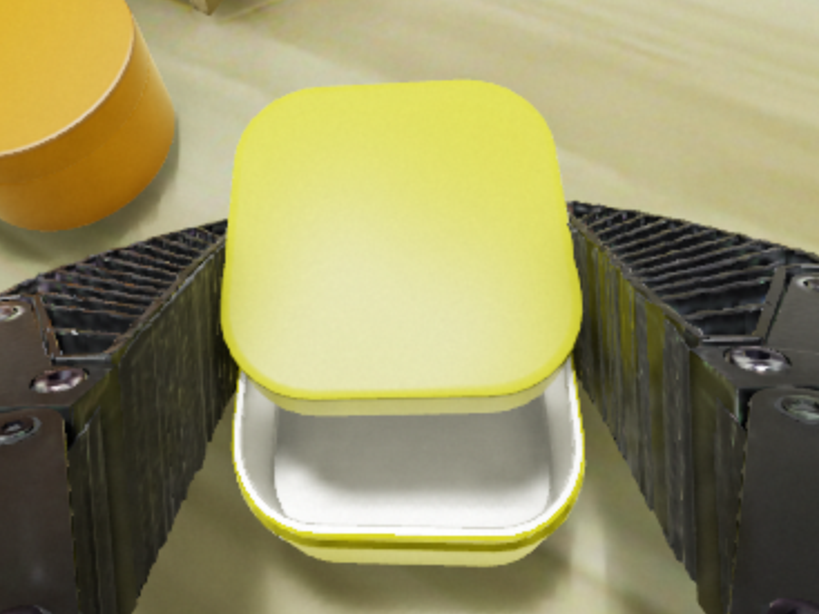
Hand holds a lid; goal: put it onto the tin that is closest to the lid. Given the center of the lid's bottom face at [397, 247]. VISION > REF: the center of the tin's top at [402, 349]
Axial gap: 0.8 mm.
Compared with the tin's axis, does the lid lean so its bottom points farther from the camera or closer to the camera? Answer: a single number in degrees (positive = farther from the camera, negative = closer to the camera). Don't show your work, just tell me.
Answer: 1

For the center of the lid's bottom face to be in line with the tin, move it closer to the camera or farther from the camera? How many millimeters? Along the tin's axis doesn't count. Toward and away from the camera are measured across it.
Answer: 17 mm closer

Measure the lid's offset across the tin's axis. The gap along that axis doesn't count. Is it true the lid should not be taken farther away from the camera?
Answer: Yes

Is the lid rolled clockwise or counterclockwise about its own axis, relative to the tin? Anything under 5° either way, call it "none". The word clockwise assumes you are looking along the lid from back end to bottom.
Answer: none

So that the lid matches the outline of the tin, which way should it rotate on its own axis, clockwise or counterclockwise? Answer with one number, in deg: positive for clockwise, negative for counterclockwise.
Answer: 1

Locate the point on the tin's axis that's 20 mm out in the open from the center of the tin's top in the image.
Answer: [397, 304]

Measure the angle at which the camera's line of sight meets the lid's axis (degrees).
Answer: 23

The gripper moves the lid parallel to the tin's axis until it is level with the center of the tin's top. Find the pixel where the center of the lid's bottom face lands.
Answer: [397, 249]

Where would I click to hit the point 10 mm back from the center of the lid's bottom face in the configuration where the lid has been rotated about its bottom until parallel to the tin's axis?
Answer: [394, 221]

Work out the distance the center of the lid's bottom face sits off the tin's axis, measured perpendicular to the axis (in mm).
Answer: 17
